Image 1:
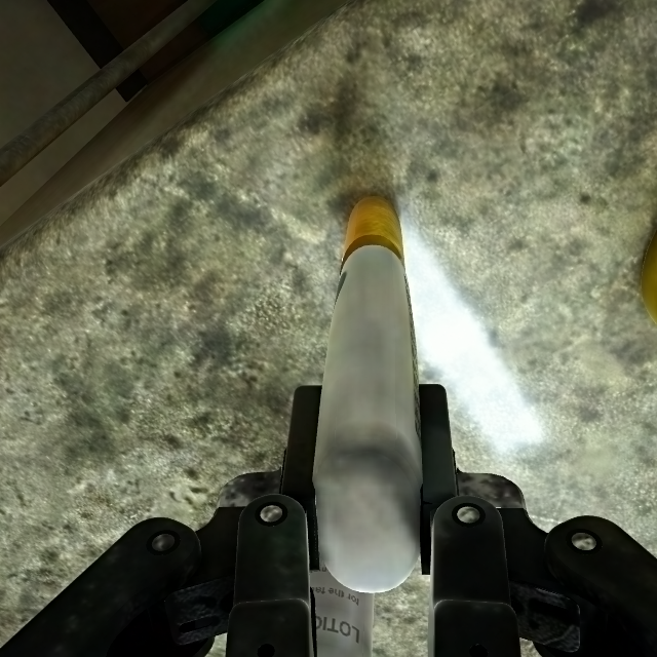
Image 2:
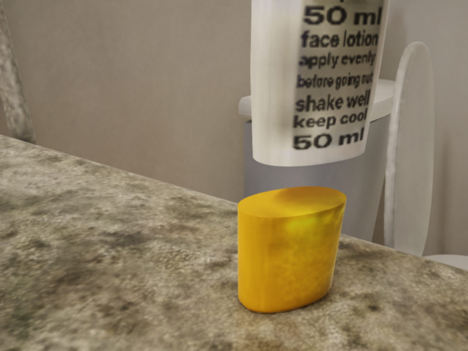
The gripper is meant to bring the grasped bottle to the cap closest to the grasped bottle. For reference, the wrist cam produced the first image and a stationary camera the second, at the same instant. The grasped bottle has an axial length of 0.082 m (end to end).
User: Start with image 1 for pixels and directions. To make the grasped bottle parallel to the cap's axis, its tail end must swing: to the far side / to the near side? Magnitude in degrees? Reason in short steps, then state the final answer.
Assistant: Leading end at (374, 307)
50 mm back along its center line: (371, 419)
If it were straight, that would be at (371, 417)
The difference has a component of 2.7 px to the far side
At about 3.57 px/mm, that's 2.7 / 3.57 = 0.8 mm
Its tail end leans asin(0.8 / 50) = 1° that way, so its leading end points to the near side
So: 1° to the near side
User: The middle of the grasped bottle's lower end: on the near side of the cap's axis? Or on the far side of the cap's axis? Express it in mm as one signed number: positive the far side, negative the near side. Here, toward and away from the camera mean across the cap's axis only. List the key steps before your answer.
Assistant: Image 1: leading end at (374, 307), cap at (373, 294)
Image 2: leading end at (310, 152), cap at (293, 200)
Let g be the gap along the axis, d the offset away from image 1's camera, and s the offset to the right in image 1
s ≈ 0.4 mm
In image 1 it looks 3.8 mm out along the axis: 0.47 g + 0.88 d = 3.8
In image 2 it looks 15.4 mm out along the axis: 0.92 g - 0.22 d - 0.33 s = 15.4
Solving: g = 15.9 mm, d = -4.2 mm
So: -4.2
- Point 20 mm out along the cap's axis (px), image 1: (372, 328)
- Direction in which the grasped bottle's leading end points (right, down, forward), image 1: [0.06, -0.53, 0.85]
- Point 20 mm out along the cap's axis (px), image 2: (299, 141)
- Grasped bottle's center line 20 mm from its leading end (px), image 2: (315, 88)
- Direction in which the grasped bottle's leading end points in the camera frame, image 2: [-0.02, 0.93, 0.36]
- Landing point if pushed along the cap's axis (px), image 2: (305, 199)
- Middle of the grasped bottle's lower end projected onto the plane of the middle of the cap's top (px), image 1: (374, 281)
